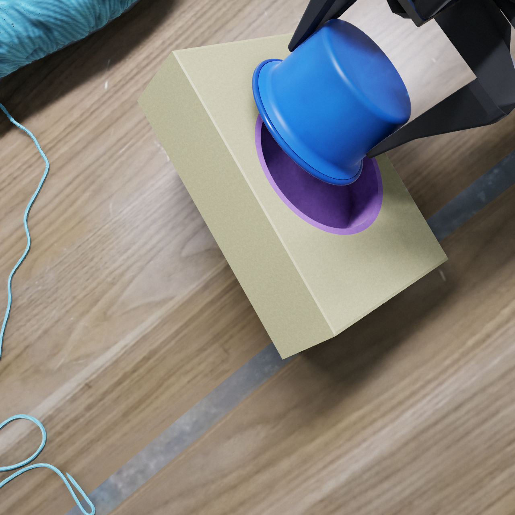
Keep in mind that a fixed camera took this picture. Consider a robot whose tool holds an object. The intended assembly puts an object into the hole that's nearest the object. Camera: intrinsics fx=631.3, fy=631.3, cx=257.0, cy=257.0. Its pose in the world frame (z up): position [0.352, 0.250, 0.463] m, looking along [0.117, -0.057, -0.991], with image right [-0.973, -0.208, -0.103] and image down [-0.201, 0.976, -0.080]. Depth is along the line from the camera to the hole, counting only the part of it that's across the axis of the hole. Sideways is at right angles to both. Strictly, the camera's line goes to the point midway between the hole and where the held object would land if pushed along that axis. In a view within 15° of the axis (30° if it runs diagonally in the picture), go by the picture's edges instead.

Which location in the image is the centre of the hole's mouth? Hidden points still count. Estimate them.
(322, 161)
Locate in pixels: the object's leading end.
(308, 122)
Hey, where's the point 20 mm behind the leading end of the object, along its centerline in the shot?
(334, 100)
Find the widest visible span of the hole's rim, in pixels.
148
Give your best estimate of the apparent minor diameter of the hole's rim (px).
94
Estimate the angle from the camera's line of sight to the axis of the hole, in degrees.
50.9
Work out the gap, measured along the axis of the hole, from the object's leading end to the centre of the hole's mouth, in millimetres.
10.1
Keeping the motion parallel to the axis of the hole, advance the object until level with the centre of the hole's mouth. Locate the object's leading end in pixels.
(297, 132)
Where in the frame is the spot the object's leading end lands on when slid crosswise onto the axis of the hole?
(333, 152)
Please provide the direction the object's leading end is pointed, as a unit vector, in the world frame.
[0.60, 0.55, -0.58]
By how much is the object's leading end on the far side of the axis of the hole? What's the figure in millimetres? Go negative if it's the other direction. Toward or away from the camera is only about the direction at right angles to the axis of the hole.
-0.9
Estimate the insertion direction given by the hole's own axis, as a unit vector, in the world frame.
[0.54, 0.43, -0.72]
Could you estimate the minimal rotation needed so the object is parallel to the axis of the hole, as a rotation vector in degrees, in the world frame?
[-8, 7, -2]
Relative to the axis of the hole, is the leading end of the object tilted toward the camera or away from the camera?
Toward
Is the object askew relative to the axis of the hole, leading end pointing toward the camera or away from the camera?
Toward
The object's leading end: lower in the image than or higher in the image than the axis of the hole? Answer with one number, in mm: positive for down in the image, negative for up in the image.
-21.5
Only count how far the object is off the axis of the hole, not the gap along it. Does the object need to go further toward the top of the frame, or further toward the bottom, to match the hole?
Further toward the bottom
